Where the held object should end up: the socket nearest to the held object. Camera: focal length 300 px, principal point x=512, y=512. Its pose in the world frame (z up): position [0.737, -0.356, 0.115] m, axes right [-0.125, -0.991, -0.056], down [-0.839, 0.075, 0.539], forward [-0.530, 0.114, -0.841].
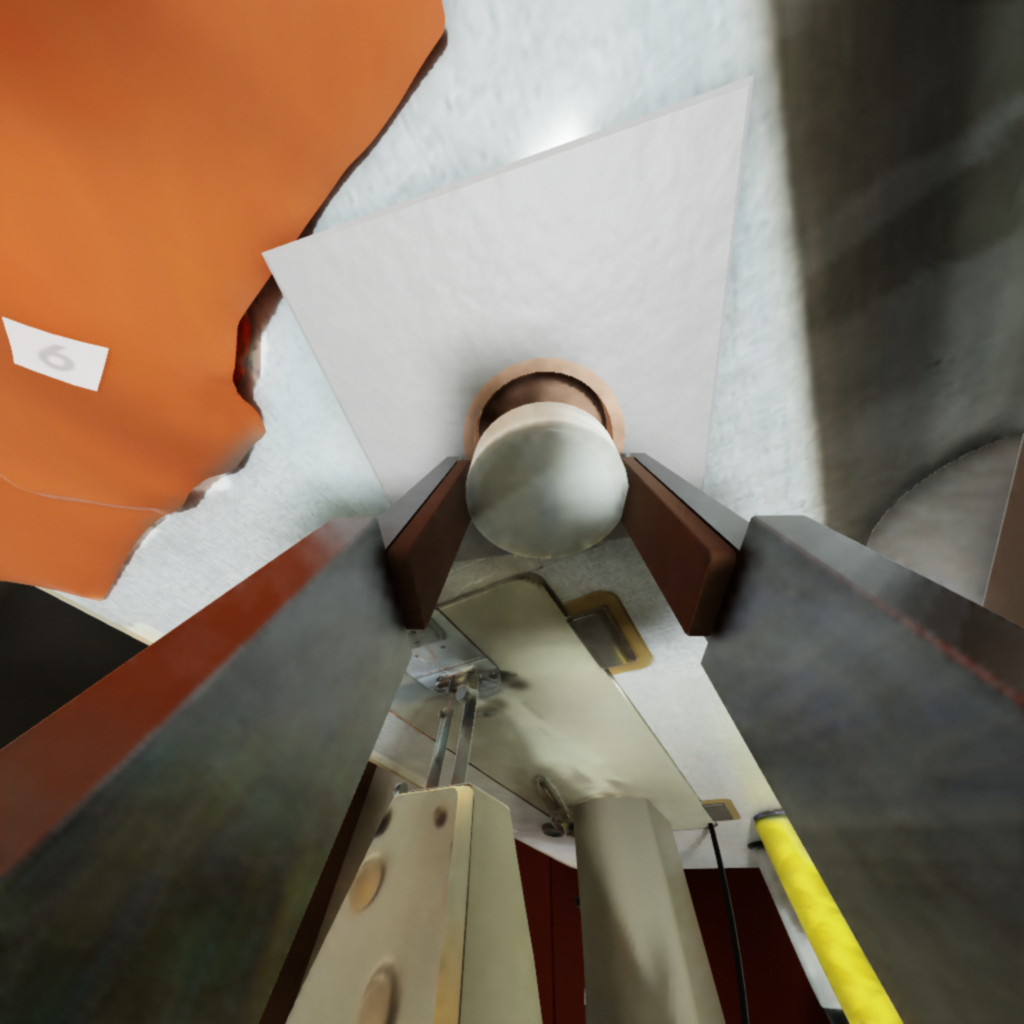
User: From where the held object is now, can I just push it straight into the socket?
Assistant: No. Swing the held object's back end 6° to the near side, pivoting on its leading end. Move the held object 4.2 mm to the near side. Then guide it straight in.
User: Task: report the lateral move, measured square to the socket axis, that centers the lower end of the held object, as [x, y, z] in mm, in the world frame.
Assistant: [4.2, -0.3, 0.0]
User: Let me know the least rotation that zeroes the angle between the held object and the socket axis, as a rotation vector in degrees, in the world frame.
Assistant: [0, 6, 0]
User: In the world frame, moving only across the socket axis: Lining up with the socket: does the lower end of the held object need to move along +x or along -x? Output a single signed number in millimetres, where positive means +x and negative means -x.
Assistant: 4.2
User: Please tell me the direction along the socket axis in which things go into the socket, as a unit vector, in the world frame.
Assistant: [0.00, 0.00, -1.00]
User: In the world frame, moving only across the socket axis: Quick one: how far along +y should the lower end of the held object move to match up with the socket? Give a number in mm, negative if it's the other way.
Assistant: -0.3
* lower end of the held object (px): x=543, y=471
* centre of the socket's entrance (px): x=542, y=446
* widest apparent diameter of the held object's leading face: 143 px
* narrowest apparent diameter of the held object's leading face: 123 px
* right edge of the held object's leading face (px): x=615, y=465
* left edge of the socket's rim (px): x=475, y=453
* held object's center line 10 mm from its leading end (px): x=544, y=490
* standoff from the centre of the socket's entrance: 9.2 mm
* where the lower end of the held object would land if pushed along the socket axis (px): x=542, y=459
